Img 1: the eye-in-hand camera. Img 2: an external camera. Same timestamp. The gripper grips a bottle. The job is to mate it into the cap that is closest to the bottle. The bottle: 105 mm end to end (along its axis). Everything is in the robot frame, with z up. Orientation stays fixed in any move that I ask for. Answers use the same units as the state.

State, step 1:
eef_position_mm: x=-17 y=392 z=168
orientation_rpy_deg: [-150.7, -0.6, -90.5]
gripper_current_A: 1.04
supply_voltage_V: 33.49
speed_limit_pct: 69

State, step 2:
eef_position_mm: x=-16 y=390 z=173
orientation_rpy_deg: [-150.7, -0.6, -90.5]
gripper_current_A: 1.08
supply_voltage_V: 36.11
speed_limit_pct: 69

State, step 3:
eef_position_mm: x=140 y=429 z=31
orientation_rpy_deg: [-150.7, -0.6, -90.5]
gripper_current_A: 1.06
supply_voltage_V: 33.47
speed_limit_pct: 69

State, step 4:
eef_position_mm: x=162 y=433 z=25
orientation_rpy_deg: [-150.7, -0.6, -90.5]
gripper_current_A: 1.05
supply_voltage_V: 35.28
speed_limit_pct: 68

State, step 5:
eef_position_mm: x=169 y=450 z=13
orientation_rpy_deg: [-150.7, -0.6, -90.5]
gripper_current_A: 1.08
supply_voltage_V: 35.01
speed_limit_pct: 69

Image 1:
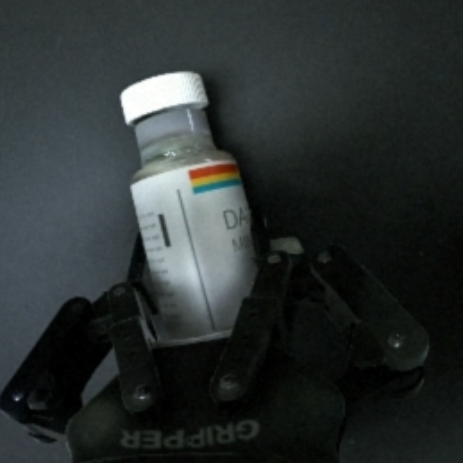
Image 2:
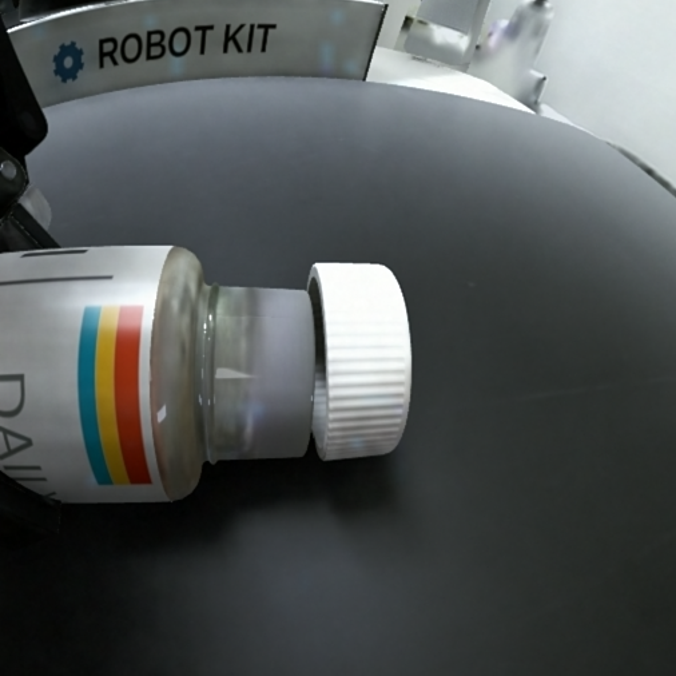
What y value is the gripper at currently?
450
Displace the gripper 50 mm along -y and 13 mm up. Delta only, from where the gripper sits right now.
x=0 y=-50 z=13
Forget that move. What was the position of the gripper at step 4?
x=162 y=433 z=25
